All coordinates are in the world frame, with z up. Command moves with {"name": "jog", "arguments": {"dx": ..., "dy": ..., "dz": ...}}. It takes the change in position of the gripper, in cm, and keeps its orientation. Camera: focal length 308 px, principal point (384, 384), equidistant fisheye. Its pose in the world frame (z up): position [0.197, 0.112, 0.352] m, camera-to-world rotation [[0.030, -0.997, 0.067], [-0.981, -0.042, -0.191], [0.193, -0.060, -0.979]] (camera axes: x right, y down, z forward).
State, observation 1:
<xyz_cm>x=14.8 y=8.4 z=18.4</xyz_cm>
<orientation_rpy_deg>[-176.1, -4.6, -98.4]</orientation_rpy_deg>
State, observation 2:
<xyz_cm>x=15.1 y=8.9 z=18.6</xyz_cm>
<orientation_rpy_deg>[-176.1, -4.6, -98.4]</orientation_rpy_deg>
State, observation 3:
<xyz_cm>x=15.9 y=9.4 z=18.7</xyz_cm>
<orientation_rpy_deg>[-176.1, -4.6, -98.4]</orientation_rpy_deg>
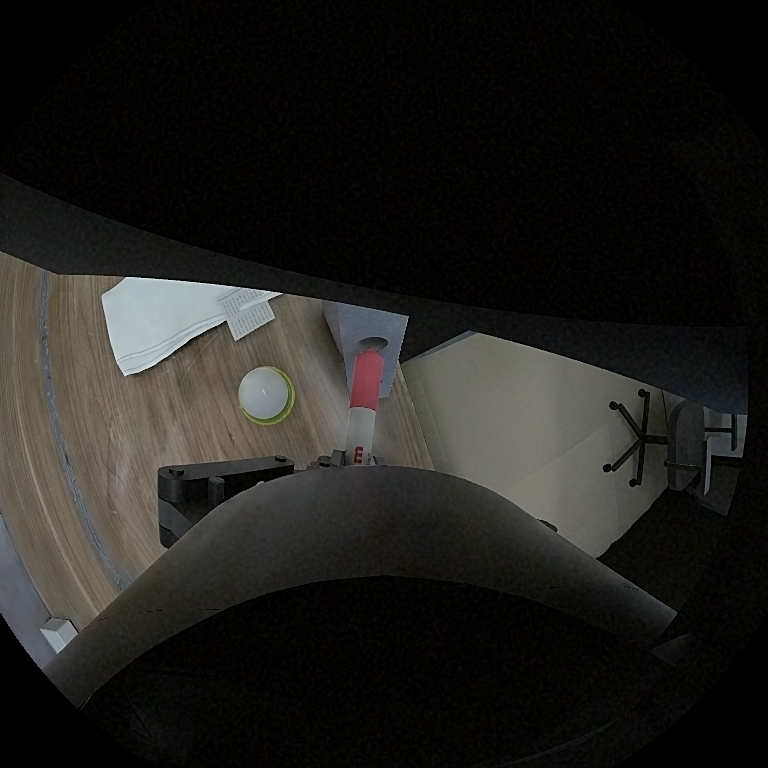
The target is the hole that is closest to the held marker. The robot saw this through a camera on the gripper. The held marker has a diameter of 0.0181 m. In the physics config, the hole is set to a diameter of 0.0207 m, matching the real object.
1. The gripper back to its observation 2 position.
{"name": "jog", "arguments": {"dx": -0.8, "dy": -0.5, "dz": -0.1}}
